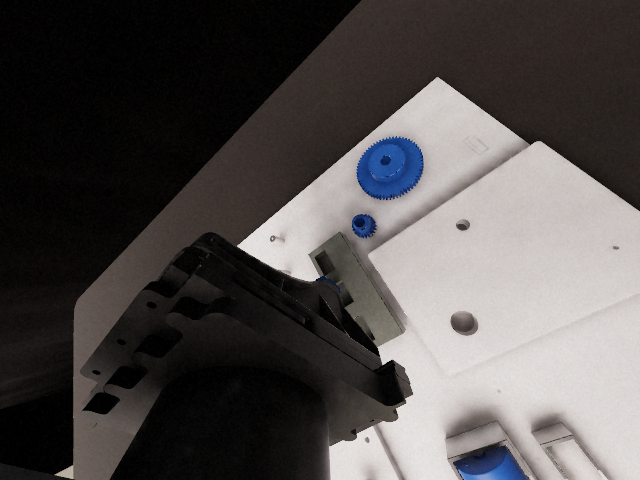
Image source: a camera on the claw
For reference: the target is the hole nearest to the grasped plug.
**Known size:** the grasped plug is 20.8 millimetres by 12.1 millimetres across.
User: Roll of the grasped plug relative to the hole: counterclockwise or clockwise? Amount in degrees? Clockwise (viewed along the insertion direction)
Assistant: 14.3 degrees counterclockwise
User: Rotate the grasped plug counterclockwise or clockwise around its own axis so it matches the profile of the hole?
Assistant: Clockwise
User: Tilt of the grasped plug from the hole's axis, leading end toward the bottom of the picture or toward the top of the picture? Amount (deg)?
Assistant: Can't tell exactly from this view: somewhere between 25.0 degrees up and 4.0 degrees down. A closer look or another angle would help.
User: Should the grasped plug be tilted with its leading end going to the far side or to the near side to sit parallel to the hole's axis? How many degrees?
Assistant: Unclear from this view: probably between 15.0 degrees to the near side and 14.0 degrees to the far side. I'd look again from closer, or from another side.
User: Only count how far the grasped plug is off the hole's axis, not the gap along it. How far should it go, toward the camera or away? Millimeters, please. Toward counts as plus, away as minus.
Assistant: +6.6 mm
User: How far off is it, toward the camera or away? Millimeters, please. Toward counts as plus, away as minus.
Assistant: -6.6 mm
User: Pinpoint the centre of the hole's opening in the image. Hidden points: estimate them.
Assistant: [341, 294]
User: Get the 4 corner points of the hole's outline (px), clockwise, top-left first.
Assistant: [330, 287], [341, 279], [354, 301], [342, 309]
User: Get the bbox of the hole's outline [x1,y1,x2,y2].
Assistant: [330, 279, 354, 309]
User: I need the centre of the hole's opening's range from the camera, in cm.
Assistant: 20.1 cm
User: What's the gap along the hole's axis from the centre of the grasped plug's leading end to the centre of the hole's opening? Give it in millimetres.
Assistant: Can't tell exactly from this far: probably 3 to 24 mm. A closer look would help.
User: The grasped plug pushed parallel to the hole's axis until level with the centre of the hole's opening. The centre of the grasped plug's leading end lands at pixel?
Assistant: [334, 286]
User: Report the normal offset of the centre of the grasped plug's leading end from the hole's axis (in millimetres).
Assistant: 10.0
